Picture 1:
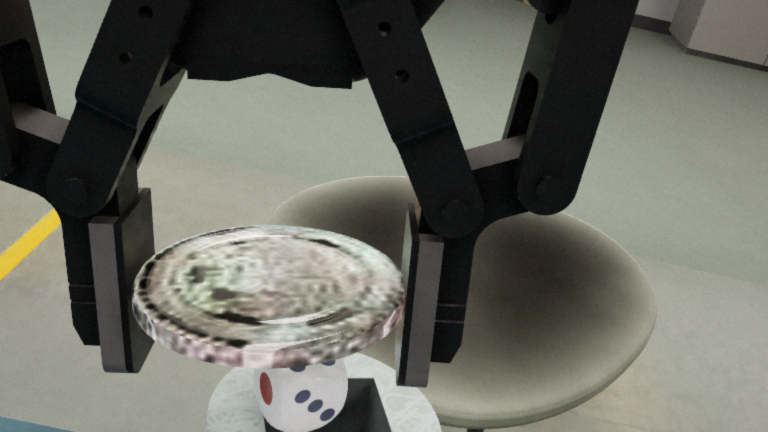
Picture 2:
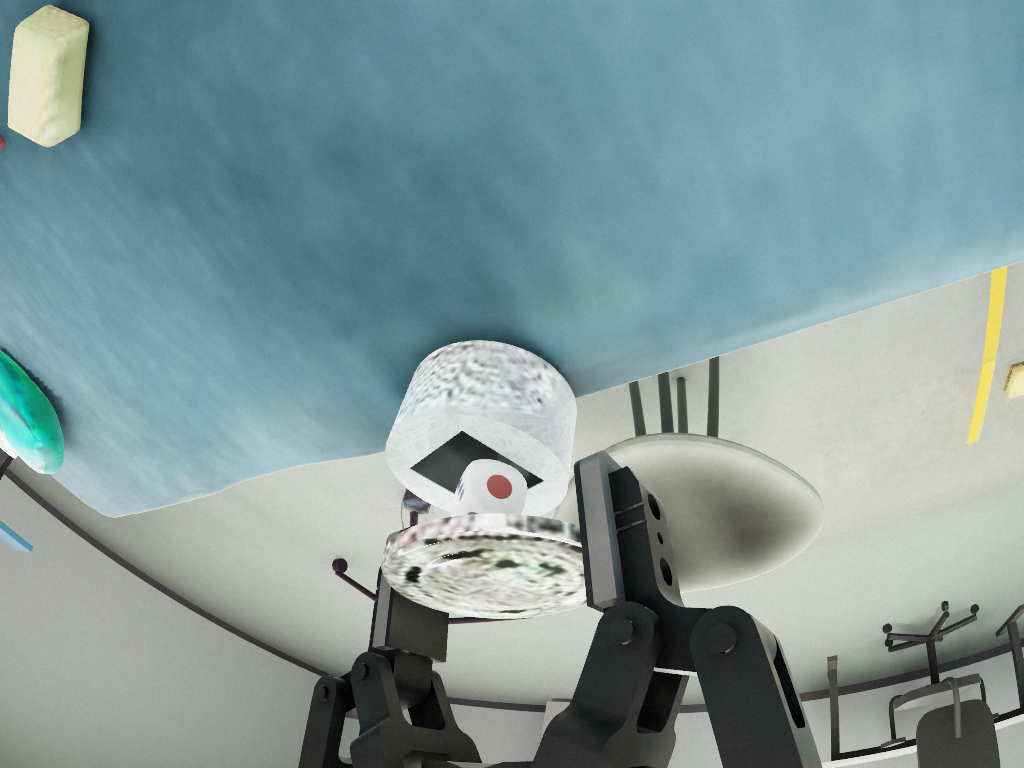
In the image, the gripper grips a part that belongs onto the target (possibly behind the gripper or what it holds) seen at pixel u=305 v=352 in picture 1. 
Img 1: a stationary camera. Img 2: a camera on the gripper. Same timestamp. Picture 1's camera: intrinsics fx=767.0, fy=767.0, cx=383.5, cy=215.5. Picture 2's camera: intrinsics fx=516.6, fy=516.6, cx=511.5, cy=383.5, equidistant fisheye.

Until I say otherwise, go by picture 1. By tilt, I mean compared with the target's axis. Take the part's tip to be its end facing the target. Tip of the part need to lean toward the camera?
No

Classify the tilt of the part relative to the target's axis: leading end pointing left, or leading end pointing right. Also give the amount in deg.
right, 8°

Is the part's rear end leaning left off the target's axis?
yes

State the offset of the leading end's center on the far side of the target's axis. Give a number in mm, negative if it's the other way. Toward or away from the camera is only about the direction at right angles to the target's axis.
0.3

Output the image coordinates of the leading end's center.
(272, 292)

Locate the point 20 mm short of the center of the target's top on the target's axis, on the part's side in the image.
(319, 282)

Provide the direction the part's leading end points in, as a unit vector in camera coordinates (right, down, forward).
[-0.06, 0.92, 0.38]

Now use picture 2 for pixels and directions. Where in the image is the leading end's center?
(500, 570)

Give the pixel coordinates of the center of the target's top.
(482, 525)

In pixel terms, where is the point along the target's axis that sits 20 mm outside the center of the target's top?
(467, 590)

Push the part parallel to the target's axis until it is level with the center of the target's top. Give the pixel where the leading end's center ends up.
(510, 520)

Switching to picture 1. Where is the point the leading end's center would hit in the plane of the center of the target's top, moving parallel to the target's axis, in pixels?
(263, 345)
